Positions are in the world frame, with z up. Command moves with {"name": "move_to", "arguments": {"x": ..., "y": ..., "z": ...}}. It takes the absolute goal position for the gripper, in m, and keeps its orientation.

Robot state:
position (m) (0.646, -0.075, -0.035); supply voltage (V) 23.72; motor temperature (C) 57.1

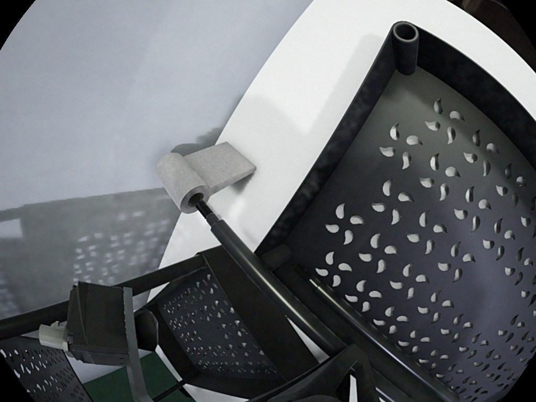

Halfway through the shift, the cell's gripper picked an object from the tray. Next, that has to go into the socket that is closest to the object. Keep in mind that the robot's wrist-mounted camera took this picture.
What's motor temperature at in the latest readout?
57.1 C
